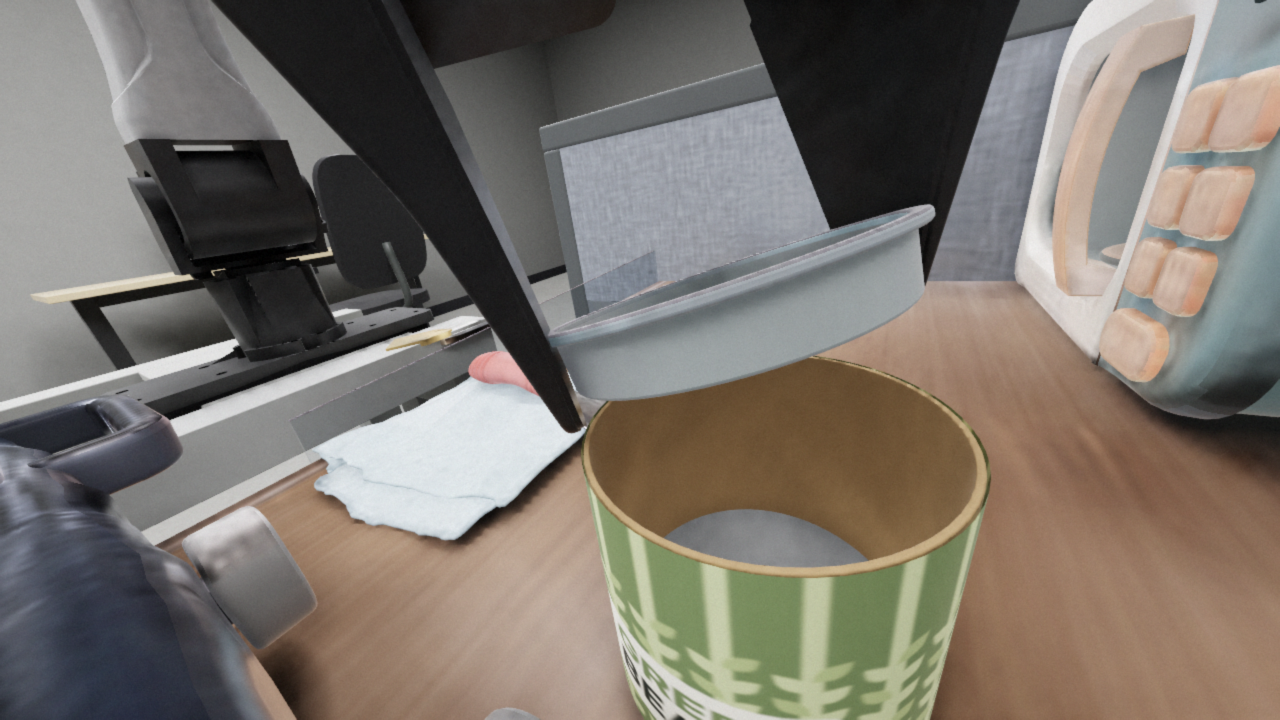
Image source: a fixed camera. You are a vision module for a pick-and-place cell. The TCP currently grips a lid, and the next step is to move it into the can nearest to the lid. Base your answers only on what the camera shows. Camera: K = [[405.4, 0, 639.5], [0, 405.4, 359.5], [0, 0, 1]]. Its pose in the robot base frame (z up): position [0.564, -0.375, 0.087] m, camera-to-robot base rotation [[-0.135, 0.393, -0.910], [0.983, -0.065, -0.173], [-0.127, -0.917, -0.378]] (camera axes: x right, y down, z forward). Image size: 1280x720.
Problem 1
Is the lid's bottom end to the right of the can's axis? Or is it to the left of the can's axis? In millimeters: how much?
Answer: 4.3 mm left

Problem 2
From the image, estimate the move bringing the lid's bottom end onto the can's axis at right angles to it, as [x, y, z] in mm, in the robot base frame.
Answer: [7.1, 3.7, 0.0]

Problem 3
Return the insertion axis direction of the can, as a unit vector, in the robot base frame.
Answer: [0.00, 0.00, -1.00]

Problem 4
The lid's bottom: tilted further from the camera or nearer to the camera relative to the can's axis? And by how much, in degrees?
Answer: 8° nearer

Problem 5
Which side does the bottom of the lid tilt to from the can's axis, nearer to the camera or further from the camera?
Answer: Nearer

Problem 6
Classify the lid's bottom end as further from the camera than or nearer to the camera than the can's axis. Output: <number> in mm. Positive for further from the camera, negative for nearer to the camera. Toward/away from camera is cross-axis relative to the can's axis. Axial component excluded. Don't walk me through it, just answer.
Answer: 6.7

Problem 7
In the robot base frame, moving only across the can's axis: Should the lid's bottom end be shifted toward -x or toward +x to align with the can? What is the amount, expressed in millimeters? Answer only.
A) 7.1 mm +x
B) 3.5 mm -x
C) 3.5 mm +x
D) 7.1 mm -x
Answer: A

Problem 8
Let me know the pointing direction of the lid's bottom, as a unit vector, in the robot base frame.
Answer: [0.16, 0.23, -0.96]

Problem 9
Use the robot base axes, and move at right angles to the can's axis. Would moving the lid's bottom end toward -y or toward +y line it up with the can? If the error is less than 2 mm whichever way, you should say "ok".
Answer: +y

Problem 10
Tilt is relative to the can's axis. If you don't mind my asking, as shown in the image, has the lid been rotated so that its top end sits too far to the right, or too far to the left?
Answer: Its top end sits 14° too far to the left.

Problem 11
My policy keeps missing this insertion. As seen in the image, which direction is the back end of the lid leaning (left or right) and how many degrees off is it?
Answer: Left, 14 degrees
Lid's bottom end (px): (730, 332)
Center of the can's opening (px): (758, 420)
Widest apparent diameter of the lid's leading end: 361 px
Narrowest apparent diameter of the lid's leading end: 71 px
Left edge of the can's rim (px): (596, 420)
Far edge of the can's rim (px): (752, 354)
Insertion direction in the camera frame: [0.13, 0.92, 0.38]
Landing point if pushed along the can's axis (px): (733, 402)
